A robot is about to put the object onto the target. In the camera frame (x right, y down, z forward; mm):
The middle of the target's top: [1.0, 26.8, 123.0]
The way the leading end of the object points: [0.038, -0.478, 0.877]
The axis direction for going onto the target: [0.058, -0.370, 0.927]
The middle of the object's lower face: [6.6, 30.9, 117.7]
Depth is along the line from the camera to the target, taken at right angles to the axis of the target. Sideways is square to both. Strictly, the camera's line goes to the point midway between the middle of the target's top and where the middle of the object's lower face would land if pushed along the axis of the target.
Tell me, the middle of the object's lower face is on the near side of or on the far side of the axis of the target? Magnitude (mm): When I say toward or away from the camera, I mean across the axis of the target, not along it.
Far side, 1.7 mm
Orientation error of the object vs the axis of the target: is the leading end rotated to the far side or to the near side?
Near side
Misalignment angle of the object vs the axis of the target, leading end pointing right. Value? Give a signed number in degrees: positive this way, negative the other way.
-1
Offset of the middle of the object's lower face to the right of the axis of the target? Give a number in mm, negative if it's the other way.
6.0
